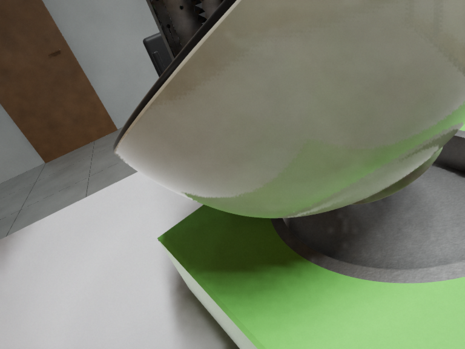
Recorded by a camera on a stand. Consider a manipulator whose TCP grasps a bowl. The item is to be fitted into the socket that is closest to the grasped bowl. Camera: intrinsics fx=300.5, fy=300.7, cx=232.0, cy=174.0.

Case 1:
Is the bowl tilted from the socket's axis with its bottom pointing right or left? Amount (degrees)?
26° right
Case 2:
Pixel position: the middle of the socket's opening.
x=382, y=183
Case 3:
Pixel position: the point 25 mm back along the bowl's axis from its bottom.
x=336, y=105
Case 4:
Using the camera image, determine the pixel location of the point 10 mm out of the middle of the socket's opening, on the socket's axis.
x=380, y=159
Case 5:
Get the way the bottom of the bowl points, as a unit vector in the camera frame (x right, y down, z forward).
[0.69, 0.68, 0.25]
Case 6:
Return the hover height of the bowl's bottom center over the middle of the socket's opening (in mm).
9.7
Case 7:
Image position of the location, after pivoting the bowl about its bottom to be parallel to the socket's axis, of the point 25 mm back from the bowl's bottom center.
x=372, y=90
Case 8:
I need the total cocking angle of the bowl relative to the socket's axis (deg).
26
